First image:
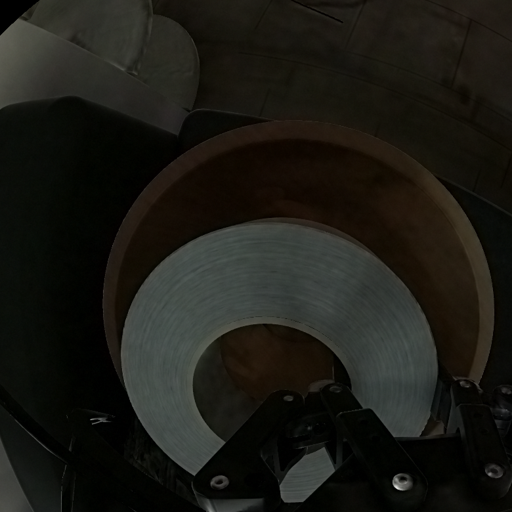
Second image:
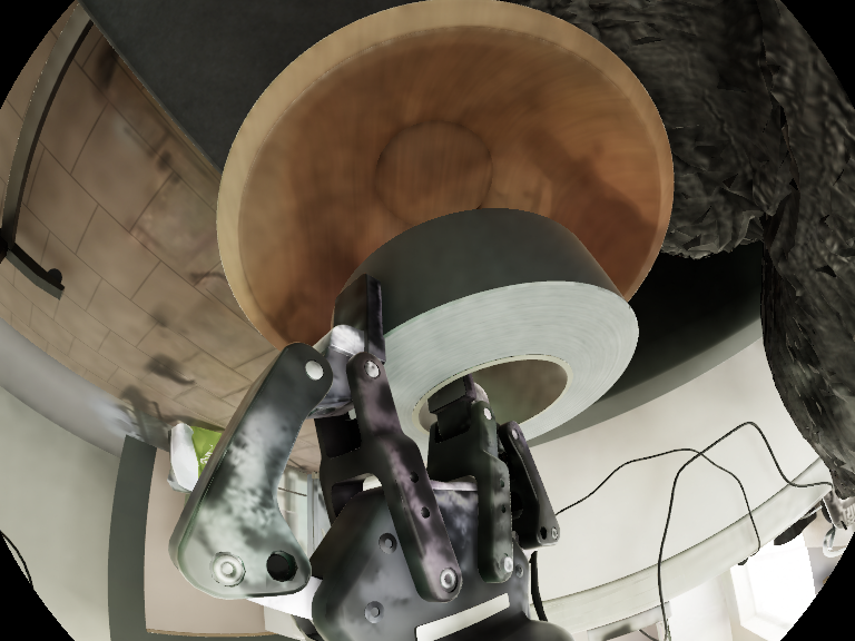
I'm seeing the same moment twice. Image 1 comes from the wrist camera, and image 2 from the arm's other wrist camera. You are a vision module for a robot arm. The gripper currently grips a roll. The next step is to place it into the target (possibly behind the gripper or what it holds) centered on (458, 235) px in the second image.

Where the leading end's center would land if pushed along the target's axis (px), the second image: (446, 246)
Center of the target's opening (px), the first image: (294, 326)
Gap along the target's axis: 81 mm

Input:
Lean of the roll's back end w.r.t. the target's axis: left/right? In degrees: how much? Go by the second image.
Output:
Right, 2 degrees

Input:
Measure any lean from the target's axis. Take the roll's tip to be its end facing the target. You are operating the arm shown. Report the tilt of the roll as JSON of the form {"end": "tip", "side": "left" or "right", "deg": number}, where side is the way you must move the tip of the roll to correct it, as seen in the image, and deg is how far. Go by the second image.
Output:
{"end": "tip", "side": "right", "deg": 2}
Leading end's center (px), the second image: (471, 330)
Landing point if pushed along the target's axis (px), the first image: (293, 312)
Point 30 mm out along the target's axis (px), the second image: (467, 261)

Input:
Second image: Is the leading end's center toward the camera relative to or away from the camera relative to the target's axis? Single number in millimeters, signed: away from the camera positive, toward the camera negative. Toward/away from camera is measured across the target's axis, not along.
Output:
+6

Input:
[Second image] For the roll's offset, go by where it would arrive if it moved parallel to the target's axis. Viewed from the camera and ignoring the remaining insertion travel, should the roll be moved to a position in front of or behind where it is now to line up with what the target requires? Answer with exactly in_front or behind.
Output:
in_front
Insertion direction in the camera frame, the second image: [-0.14, -0.75, 0.64]
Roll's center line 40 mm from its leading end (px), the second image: (490, 391)
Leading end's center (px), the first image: (281, 353)

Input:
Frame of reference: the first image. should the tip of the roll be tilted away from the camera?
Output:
yes

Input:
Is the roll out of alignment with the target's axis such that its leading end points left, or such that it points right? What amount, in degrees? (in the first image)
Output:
Left, 1 degree

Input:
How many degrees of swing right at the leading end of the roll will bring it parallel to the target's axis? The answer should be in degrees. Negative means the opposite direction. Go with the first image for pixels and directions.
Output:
+1
